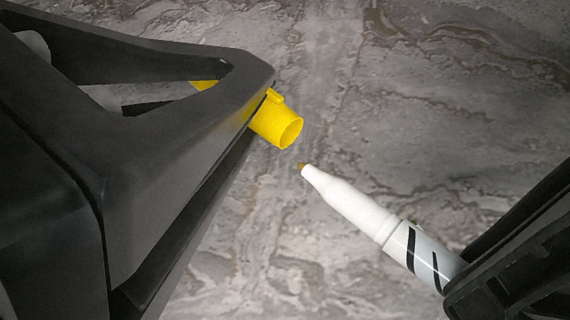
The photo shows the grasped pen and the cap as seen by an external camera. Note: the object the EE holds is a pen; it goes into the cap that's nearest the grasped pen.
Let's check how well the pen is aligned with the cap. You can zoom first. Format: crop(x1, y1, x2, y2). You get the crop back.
crop(200, 70, 370, 240)
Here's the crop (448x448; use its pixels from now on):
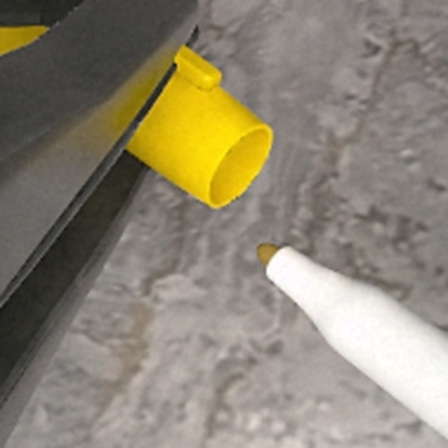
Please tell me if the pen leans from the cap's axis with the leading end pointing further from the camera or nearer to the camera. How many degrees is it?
Further, 1 deg
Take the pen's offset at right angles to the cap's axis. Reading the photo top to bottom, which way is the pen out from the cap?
Toward the bottom
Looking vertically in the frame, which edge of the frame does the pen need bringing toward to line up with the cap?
The top edge
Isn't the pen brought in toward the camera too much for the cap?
No
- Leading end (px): (258, 246)
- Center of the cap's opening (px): (240, 167)
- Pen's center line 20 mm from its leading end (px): (407, 355)
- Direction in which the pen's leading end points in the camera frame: [-0.74, -0.55, 0.38]
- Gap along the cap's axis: 6.4 mm
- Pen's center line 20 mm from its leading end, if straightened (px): (406, 358)
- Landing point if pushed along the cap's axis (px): (214, 213)
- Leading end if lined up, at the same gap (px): (285, 199)
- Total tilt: 1 deg
